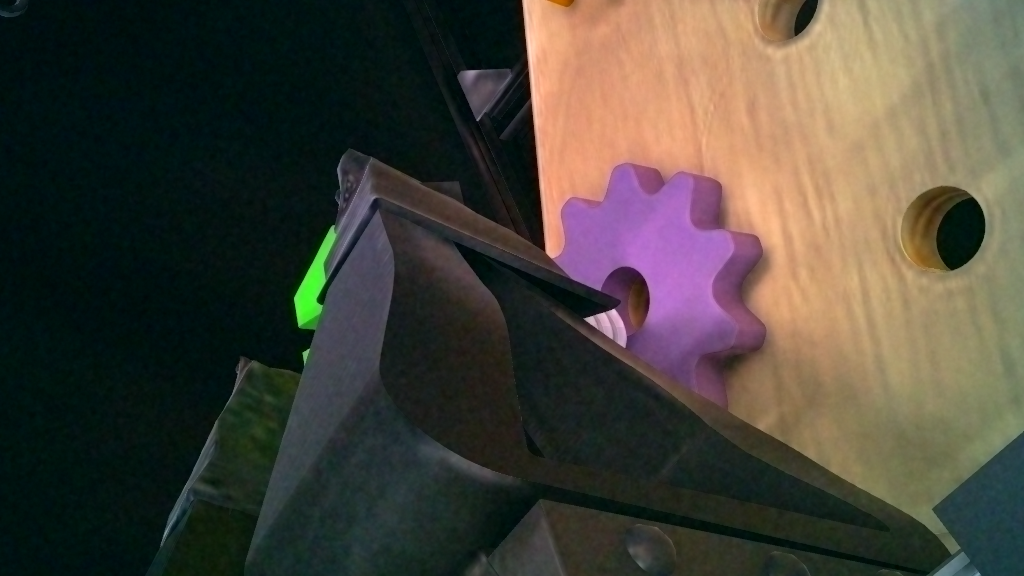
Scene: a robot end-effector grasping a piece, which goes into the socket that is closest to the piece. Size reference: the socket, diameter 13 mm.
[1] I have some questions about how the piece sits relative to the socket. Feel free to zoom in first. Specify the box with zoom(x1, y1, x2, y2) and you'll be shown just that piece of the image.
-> zoom(530, 220, 760, 450)
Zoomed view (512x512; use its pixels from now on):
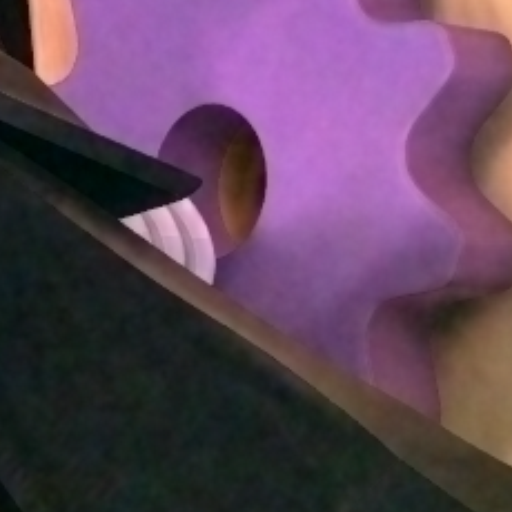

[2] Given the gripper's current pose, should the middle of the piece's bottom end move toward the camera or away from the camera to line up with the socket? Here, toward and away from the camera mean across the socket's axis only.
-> Away

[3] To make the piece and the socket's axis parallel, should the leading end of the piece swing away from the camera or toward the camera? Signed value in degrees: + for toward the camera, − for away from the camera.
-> 7

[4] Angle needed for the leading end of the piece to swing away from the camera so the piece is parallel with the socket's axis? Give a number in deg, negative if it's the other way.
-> -7

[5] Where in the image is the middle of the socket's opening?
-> (207, 181)

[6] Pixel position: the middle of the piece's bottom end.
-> (173, 255)

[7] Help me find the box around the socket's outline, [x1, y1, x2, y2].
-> [152, 104, 264, 259]

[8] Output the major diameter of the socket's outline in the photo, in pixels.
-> 155 px

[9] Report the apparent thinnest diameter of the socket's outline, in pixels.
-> 112 px

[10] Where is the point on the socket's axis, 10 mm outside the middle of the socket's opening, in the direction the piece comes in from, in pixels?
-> (123, 174)

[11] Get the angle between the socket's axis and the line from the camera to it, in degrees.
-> 44°

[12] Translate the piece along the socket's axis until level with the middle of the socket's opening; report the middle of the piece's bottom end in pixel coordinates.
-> (216, 257)

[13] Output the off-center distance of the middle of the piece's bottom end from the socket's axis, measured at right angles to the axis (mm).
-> 7 mm
